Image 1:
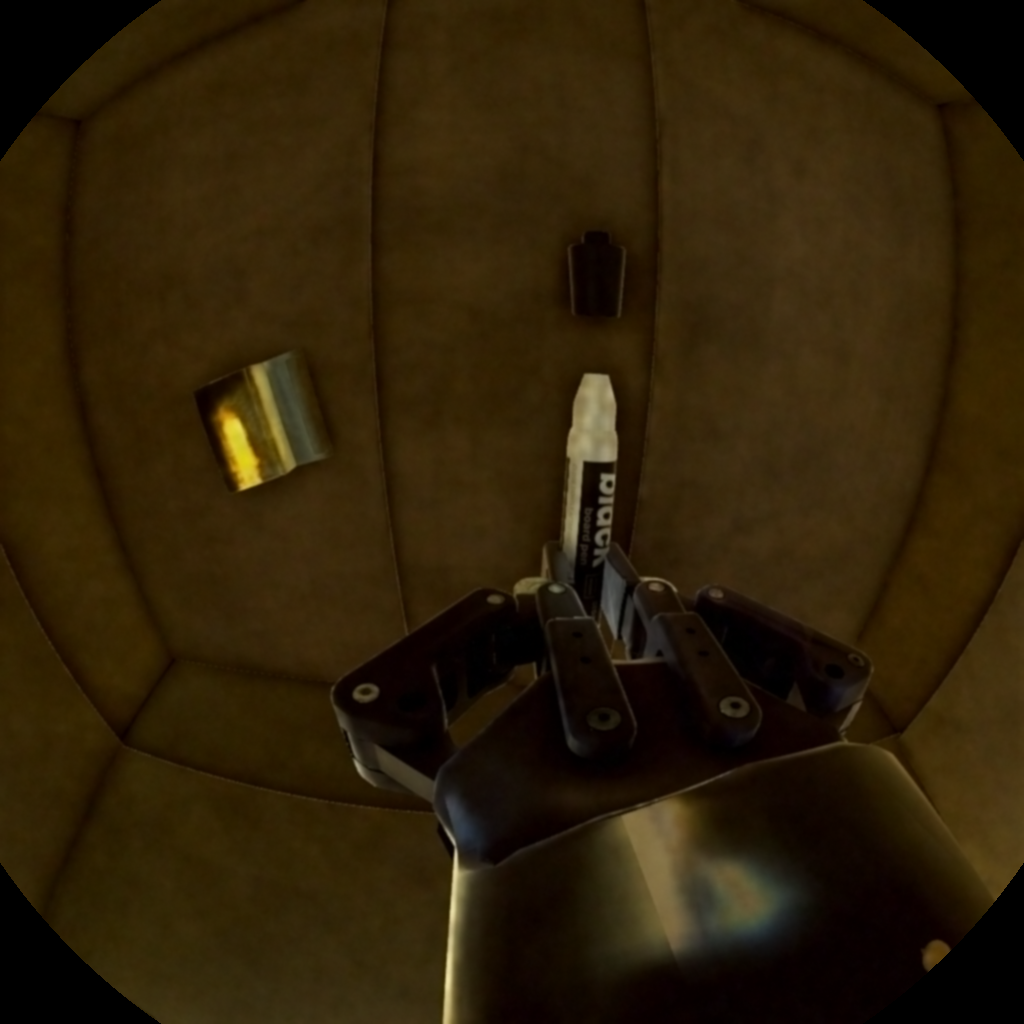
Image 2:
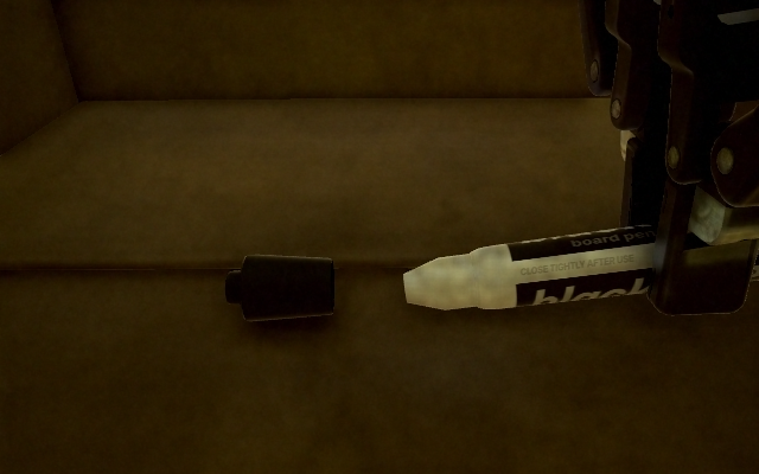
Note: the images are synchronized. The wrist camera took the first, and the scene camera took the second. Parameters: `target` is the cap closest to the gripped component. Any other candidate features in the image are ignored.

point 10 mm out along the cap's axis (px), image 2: [368, 285]
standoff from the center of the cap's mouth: 20 mm
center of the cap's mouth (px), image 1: [596, 315]
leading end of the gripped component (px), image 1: [596, 374]
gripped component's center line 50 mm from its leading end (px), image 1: [587, 516]
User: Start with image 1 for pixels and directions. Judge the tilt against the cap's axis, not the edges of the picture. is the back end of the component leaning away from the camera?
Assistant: no
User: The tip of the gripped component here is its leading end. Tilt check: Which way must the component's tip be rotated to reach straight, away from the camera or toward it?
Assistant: The tip must be rotated 10° toward the camera.
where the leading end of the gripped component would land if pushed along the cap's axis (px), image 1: [598, 315]
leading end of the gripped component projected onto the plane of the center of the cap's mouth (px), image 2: [332, 289]
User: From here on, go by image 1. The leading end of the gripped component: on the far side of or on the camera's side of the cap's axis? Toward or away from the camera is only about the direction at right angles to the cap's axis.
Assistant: far side
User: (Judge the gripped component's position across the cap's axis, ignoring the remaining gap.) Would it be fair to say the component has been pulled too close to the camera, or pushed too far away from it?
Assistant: pushed
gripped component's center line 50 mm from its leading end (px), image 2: [591, 265]
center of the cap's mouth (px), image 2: [331, 286]
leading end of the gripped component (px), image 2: [405, 288]
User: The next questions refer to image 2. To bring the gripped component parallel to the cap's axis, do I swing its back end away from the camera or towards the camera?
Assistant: away
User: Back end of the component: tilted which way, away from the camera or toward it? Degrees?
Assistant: Toward the camera, 7°
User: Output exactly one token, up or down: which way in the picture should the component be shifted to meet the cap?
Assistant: up
